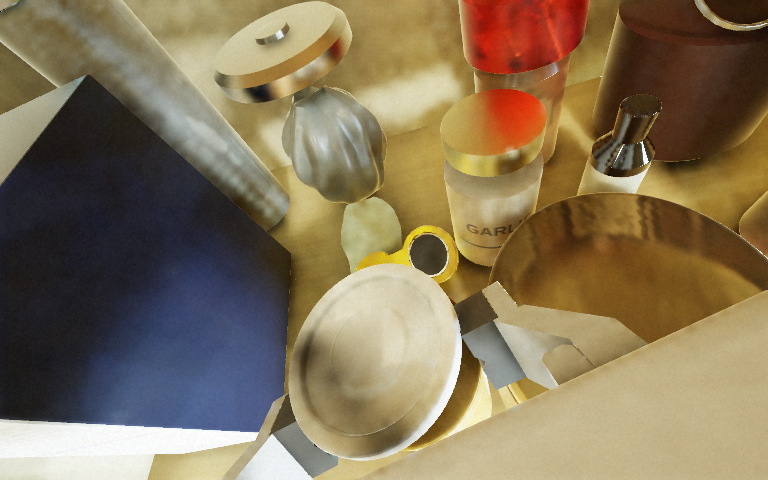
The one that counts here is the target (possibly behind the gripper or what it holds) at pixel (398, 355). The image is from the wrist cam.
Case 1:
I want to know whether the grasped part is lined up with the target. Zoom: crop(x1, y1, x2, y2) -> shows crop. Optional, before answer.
crop(160, 100, 540, 480)
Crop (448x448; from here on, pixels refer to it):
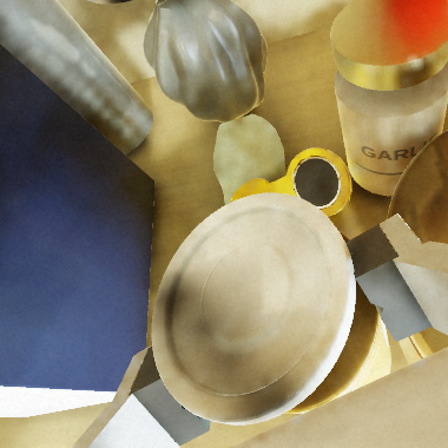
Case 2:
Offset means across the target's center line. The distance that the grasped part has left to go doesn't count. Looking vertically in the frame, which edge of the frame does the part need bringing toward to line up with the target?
The top edge
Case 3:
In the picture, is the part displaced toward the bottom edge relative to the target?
Yes
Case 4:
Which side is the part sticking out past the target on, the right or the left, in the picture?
left
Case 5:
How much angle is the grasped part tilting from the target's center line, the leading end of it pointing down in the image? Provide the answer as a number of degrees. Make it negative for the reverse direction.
+7
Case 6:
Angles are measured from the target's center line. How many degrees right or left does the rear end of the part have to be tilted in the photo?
11° right.
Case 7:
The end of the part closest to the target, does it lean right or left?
It leans right.
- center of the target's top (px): (280, 301)
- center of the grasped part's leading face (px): (250, 294)
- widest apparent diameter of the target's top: 200 px
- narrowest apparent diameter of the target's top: 183 px
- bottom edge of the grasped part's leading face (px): (239, 425)
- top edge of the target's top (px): (278, 214)
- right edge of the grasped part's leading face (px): (355, 276)
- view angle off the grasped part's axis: 37 degrees
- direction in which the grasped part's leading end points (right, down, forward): [0.47, 0.58, 0.67]
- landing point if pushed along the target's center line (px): (267, 307)
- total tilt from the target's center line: 13 degrees
